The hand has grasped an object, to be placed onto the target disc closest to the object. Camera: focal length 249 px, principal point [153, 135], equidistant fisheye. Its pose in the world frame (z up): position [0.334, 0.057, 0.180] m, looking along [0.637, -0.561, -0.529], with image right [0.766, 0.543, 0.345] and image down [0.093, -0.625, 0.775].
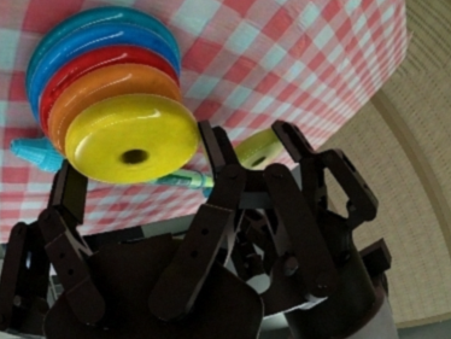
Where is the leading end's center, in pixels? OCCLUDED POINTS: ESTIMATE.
[131, 136]
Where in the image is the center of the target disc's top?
[120, 130]
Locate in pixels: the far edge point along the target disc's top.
[132, 160]
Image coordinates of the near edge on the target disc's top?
[102, 83]
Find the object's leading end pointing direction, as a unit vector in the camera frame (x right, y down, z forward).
[-0.15, -0.81, 0.57]
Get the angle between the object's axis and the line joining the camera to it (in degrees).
55°
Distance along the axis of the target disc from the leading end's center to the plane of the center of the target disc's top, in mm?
11 mm
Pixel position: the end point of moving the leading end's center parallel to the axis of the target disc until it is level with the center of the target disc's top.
[126, 122]
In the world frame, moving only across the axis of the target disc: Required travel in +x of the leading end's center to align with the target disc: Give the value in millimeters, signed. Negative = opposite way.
0
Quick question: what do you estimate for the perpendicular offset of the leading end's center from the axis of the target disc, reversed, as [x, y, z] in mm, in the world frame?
[-0.4, -7.3, 0.0]
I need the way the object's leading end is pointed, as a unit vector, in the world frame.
[0.17, 0.10, -0.98]
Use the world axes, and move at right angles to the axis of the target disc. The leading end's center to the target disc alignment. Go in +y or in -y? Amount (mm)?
-y, 7 mm
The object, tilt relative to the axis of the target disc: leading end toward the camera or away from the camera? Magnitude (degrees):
away, 2°
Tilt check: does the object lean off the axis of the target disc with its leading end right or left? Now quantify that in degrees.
right, 11°
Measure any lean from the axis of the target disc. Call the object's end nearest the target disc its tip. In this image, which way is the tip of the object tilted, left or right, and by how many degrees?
Right, 11 degrees
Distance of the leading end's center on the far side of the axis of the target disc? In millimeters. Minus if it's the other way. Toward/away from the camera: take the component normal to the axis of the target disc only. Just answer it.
-5
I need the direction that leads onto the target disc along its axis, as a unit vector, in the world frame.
[0.00, 0.00, -1.00]
